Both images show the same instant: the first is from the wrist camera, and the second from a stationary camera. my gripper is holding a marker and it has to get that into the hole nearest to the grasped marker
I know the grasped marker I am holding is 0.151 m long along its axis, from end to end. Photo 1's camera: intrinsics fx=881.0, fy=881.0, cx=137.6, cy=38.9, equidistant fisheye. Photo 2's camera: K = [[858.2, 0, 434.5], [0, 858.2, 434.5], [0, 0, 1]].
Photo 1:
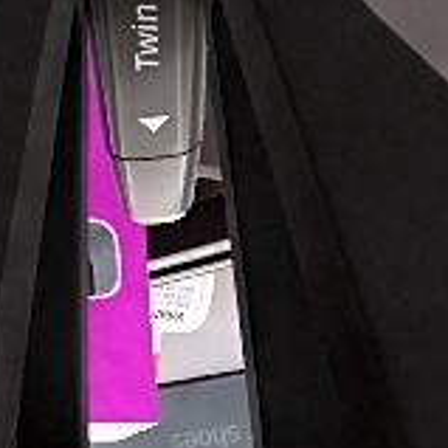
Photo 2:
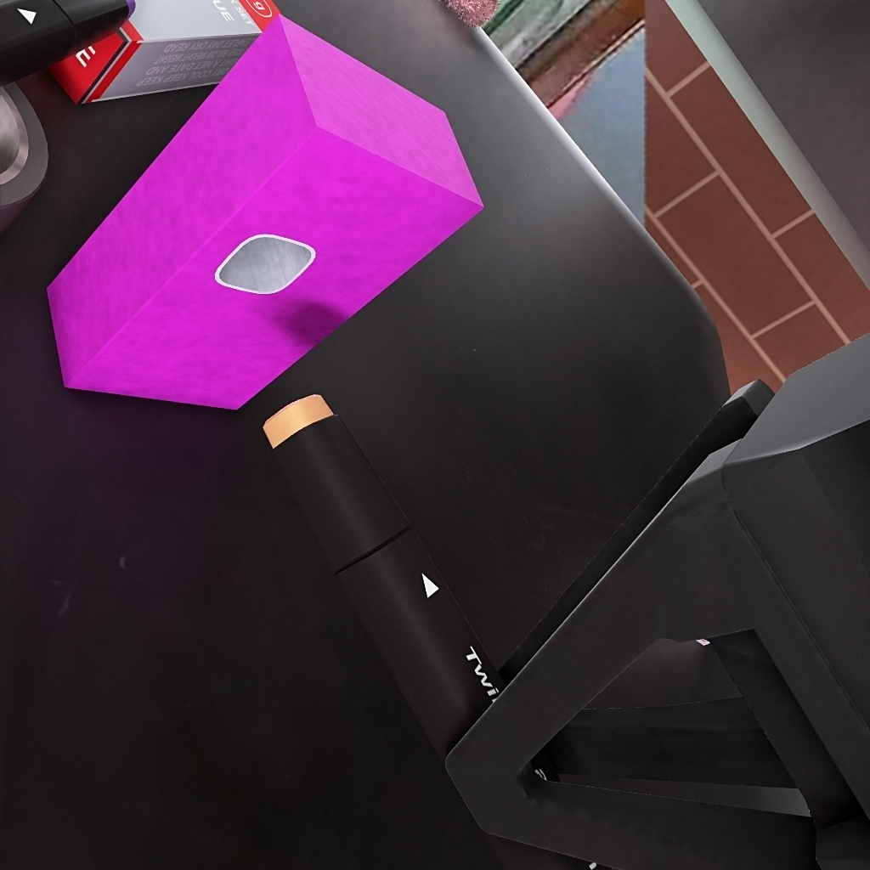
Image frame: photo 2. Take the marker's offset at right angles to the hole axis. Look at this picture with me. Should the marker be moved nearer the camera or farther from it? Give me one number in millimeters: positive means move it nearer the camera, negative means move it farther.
-3.2 mm
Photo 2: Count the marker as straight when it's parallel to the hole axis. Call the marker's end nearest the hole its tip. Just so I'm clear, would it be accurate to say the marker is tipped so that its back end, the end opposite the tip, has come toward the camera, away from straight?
No
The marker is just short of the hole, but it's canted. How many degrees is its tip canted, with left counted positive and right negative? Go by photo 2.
+14°
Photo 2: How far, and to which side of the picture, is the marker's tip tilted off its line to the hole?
14° to the left
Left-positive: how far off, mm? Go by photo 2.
3.1 mm
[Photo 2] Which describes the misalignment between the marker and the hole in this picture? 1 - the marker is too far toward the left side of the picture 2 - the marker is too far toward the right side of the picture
1
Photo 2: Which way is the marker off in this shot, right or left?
It's off to the left.
